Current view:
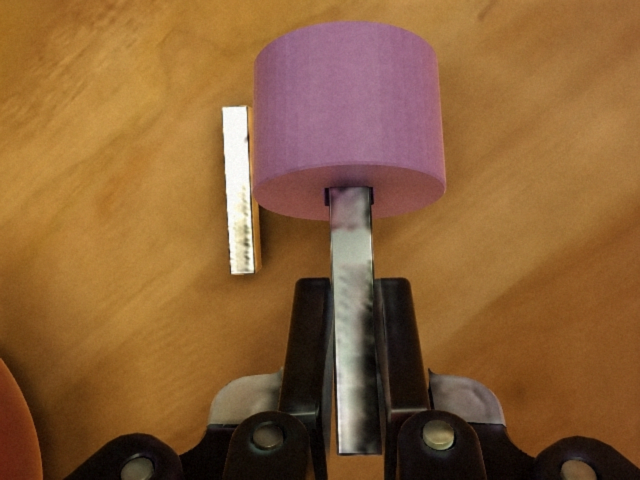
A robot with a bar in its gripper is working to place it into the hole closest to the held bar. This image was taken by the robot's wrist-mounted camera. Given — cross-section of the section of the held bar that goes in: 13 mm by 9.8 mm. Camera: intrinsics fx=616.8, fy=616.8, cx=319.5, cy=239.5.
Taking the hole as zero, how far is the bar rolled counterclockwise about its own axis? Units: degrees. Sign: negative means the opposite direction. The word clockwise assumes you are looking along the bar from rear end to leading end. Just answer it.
1
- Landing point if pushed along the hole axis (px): [350, 189]
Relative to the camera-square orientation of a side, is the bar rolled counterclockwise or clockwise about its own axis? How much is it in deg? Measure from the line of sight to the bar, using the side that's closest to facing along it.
Counterclockwise, 1°
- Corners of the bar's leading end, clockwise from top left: [328, 186], [370, 184], [370, 203], [331, 204]
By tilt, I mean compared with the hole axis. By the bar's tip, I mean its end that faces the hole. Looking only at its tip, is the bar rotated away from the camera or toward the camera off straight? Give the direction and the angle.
Away from the camera, 2°
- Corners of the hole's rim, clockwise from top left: [321, 188], [375, 185], [373, 204], [324, 206]
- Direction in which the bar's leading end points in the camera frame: [0.00, -0.97, 0.26]
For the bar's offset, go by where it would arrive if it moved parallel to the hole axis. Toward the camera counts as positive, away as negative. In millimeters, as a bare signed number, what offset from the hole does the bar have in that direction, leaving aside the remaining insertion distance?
5.9
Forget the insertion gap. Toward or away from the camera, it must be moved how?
Away from the camera
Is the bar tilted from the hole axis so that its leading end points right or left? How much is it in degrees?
Right, 1°
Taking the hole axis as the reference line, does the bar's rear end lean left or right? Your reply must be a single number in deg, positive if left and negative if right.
1
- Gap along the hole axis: 1.3 mm
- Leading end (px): [350, 194]
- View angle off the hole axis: 73°
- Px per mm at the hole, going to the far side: 1.2
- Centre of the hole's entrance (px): [348, 196]
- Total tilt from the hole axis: 2°
